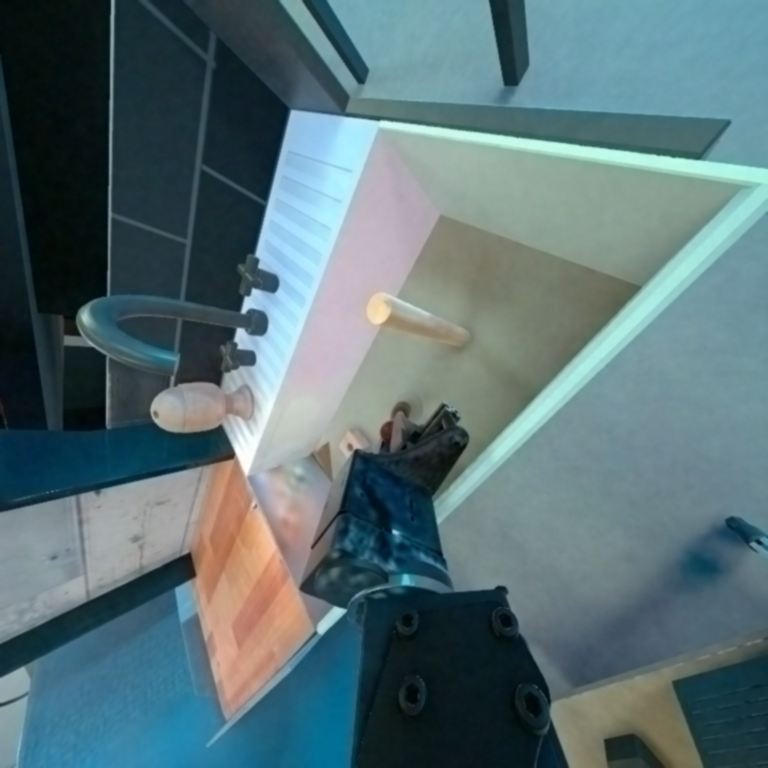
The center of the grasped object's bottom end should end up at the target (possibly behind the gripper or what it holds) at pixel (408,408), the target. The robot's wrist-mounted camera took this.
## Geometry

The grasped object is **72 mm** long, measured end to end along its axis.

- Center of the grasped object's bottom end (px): [403, 408]
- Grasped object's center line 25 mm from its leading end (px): [399, 416]
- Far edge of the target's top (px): [395, 411]
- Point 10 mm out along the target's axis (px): [402, 409]
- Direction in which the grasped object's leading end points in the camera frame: [0.23, -0.18, 0.96]
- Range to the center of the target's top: 23.8 cm
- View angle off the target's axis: 32°
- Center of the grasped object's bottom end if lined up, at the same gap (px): [403, 408]
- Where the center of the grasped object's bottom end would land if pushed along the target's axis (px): [407, 407]
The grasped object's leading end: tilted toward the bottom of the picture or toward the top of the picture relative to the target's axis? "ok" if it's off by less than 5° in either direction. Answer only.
Up
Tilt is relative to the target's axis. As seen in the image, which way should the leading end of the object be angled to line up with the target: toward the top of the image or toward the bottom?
bottom
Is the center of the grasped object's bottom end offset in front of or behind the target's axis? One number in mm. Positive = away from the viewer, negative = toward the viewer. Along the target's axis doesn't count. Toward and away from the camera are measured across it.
0.5
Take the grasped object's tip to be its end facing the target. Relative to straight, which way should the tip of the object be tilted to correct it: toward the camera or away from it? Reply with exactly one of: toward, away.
toward
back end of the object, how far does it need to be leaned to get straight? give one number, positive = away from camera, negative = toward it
+21°
